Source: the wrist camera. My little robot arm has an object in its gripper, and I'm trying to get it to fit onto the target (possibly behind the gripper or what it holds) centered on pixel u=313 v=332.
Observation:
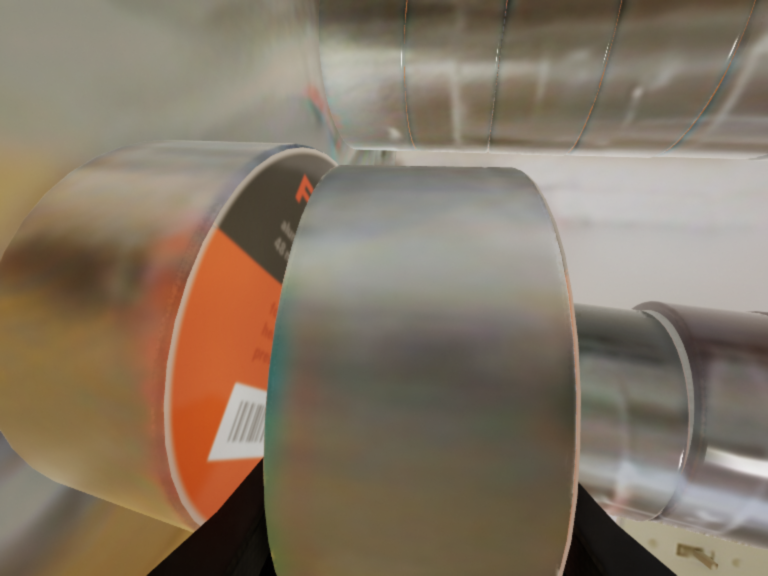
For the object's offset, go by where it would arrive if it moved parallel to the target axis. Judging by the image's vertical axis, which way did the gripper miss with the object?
Down
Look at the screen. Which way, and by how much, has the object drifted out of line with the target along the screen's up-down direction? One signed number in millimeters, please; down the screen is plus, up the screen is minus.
+7 mm
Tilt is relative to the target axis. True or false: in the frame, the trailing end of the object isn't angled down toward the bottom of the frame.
True
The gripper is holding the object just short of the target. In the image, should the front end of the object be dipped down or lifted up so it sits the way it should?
up
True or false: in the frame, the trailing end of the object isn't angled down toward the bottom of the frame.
True
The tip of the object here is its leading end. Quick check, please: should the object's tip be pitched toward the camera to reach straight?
No
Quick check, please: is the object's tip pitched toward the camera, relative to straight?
Yes
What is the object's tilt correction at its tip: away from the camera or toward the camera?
The tip needs 8° away from the camera.
